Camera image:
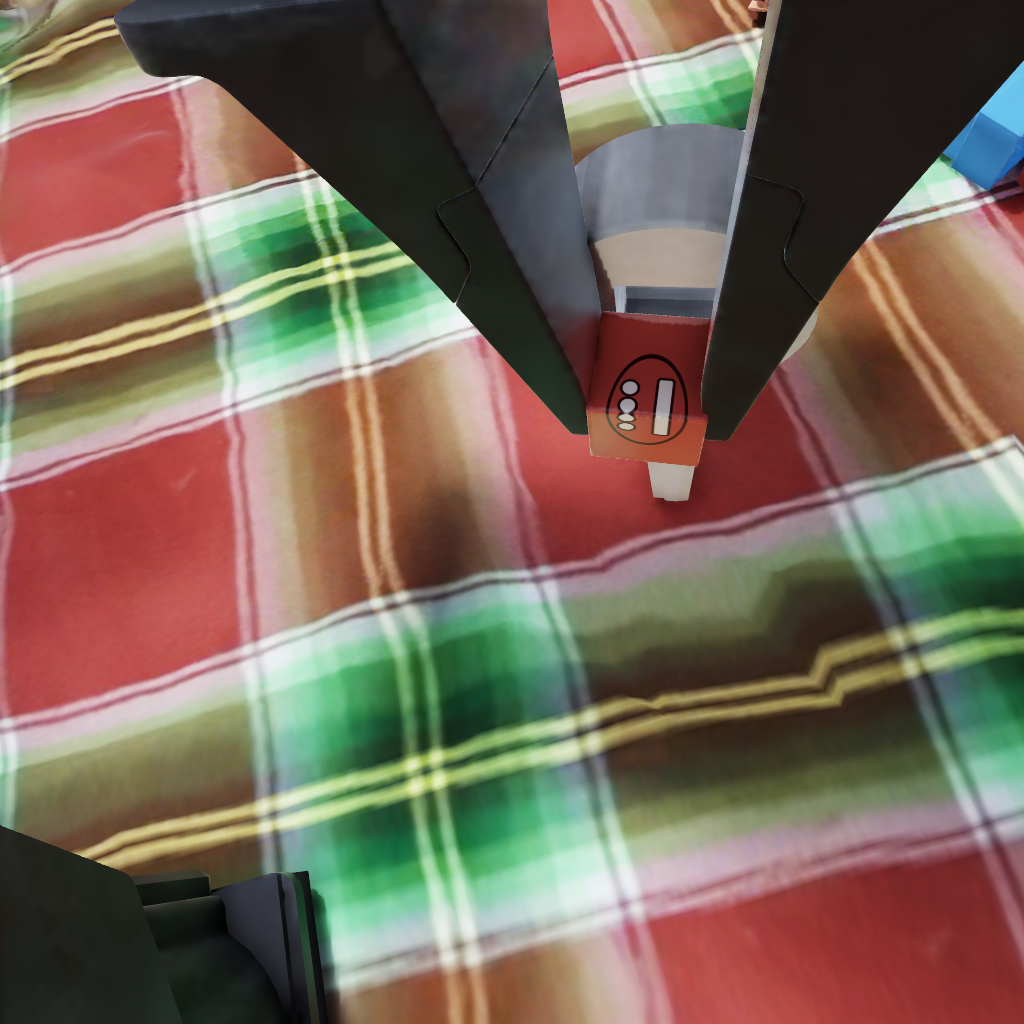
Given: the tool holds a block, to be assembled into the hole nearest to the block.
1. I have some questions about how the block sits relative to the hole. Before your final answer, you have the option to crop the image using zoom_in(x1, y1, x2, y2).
zoom_in(550, 240, 790, 480)
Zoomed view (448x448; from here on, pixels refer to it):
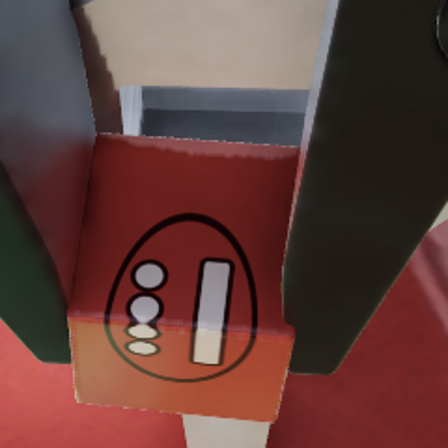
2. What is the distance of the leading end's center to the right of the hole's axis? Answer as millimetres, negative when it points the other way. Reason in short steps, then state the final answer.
Leading end at (199, 193), hole at (228, 149)
Gap along the axis ≈ 5.7 mm
Pushed straight in, it lands at (206, 137)
Its miss has a component of 23.3 px left
Scale that way ≈ 11.47 px/mm
Offset = 23.3 / 11.47 = 2.0 mm
Answer: -2.0
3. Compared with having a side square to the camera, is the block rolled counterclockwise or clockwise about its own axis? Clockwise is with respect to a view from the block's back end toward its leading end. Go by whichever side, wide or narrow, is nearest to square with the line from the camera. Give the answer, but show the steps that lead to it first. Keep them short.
Across its leading end, its midline runs from (98, 185) to (304, 201)
Square to the camera, that would run from (98, 184) to (303, 202)
So it's rolled about 2° counterclockwise
Answer: counterclockwise
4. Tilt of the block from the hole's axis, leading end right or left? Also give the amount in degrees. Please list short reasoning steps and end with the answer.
Leading end at (199, 193)
10 mm back along its center line: (186, 295)
If it were straight, that would be at (188, 294)
The difference has a component of 1.0 px left
At about 11.97 px/mm, that's 1.0 / 11.97 = 0.1 mm
Its back end leans asin(0.1 / 10) = 1° that way, so its leading end points right
Answer: right, 1 deg
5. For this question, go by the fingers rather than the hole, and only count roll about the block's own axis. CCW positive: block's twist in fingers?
-6°
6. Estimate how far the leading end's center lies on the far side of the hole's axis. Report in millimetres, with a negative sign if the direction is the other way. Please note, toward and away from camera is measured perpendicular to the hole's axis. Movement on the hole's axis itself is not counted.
-1.5
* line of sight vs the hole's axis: 56 deg
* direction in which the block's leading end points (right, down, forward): [0.17, -0.93, 0.32]
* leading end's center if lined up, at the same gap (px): (222, 204)
